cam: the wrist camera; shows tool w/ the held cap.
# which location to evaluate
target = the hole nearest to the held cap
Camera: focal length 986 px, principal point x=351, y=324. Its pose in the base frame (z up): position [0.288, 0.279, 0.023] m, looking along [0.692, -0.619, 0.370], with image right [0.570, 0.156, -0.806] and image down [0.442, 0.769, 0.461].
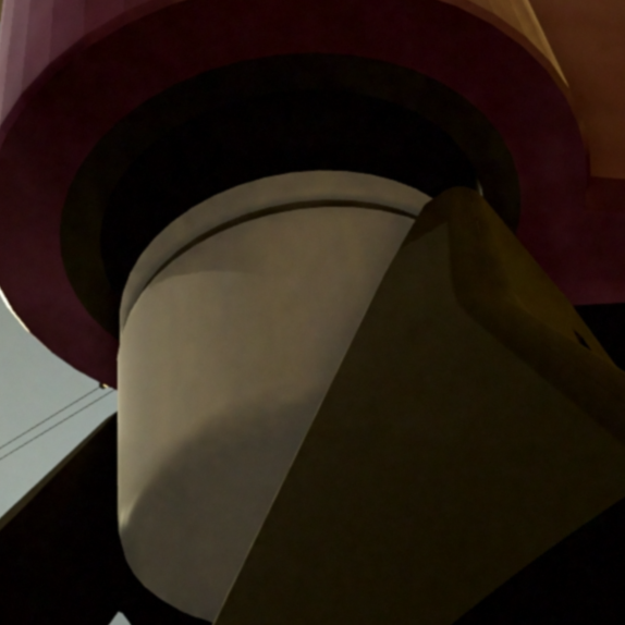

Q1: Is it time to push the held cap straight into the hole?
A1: Not yet. Tilt the held cap's rear end 3 degrees further from the camera, pivoting on its leading end. Move the held cap 5 mm nearer to the camera. Then guide it straight in.
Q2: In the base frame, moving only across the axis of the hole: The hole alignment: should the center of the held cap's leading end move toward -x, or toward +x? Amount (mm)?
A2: -x, 4 mm
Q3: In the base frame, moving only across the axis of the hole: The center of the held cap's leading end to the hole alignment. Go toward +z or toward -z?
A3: -z
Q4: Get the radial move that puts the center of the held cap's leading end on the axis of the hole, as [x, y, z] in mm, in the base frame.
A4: [-3.8, 0.0, -2.5]
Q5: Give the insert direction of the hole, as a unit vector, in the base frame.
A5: [0.01, -1.00, 0.00]
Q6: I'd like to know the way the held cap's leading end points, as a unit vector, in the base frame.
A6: [0.05, -1.00, 0.05]
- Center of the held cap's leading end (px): x=306, y=313
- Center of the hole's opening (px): x=297, y=246
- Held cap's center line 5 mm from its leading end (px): x=314, y=358
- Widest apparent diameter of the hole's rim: 387 px
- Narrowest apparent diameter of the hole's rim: 270 px
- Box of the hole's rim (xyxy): [100, 89, 484, 363]
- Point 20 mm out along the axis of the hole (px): x=329, y=450
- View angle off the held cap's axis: 47 degrees
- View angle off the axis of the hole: 46 degrees
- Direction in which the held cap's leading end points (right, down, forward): [-0.16, -0.72, 0.67]
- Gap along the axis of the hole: 4 mm
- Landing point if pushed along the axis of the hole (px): x=301, y=283
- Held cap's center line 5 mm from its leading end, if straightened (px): x=313, y=360
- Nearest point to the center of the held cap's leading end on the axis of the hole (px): x=302, y=278
